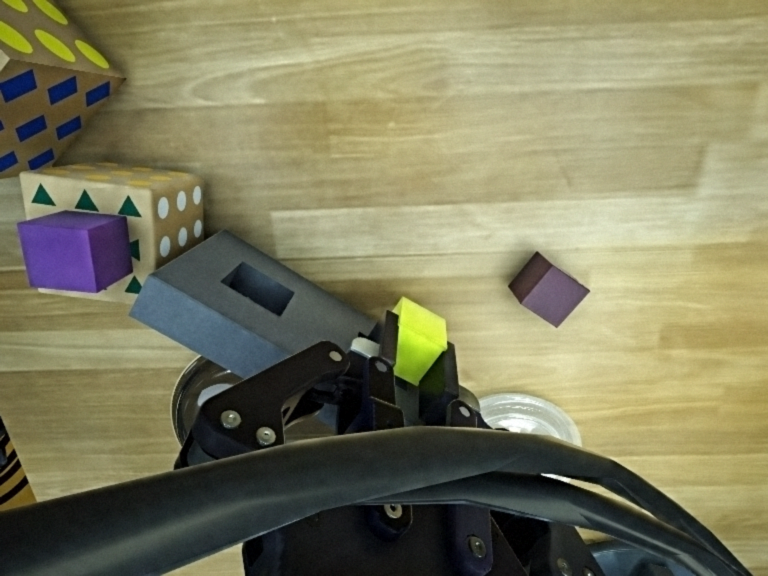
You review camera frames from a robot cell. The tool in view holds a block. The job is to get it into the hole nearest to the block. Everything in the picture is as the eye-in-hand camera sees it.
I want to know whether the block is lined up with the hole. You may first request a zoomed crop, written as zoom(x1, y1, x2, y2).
zoom(310, 300, 470, 460)
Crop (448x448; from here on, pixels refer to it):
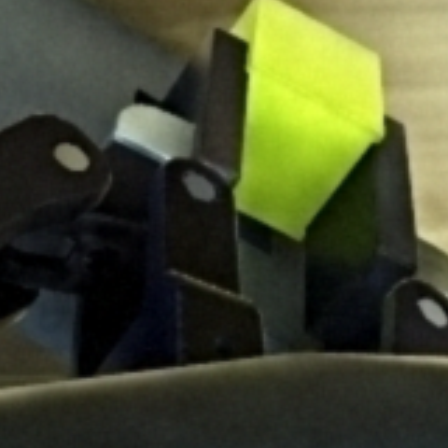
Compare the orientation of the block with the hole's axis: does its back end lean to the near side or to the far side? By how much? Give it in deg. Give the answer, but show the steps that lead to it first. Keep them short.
If it were straight, the block would be seen about 66° from end-on
It's seen about 58° from end-on
Its back end leans 66 - 58 = 8° to the near side, so its leading end points to the far side
Answer: near side, 8 deg
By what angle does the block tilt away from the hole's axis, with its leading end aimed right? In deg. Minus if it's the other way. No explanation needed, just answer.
2
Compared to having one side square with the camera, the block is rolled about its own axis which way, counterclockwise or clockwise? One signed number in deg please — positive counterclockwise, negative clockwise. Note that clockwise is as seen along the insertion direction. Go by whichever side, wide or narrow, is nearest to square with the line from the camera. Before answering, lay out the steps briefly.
Across its leading end, its midline runs from (179, 133) to (301, 197)
Square to the camera, that would run from (184, 123) to (298, 209)
So it's rolled about 17° counterclockwise
Answer: 17
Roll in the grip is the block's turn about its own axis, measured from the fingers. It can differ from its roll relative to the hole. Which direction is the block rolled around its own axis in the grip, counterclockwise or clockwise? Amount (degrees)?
clockwise, 2 deg
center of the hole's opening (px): (200, 167)
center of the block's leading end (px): (241, 165)
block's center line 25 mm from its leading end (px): (315, 64)
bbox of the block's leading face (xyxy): [171, 94, 302, 243]
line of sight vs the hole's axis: 65 deg
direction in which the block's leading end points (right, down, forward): [-0.49, 0.76, 0.43]
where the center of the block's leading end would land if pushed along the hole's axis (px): (224, 186)
